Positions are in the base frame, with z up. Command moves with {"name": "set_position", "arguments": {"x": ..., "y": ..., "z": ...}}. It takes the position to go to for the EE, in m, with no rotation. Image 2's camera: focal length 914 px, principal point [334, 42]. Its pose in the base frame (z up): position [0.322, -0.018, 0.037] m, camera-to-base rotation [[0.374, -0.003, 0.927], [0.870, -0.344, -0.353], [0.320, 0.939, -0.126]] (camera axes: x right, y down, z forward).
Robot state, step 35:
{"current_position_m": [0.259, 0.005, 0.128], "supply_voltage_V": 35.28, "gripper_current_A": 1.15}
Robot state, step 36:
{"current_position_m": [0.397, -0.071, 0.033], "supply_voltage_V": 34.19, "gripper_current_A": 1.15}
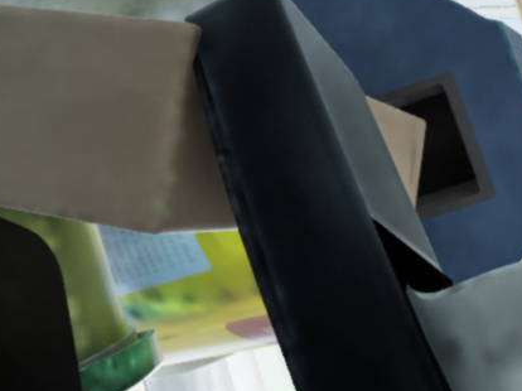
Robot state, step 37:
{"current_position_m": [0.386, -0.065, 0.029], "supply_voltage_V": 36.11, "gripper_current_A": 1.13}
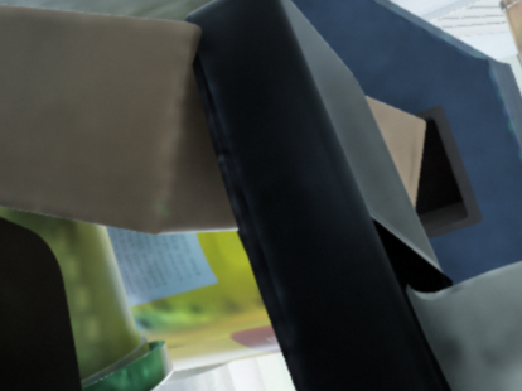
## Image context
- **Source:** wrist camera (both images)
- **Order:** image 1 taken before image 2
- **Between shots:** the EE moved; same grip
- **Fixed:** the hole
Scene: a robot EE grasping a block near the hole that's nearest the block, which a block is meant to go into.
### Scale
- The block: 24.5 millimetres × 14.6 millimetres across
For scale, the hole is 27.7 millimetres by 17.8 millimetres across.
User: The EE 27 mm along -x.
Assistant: {"name": "set_position", "arguments": {"x": 0.359, "y": -0.065, "z": 0.029}}
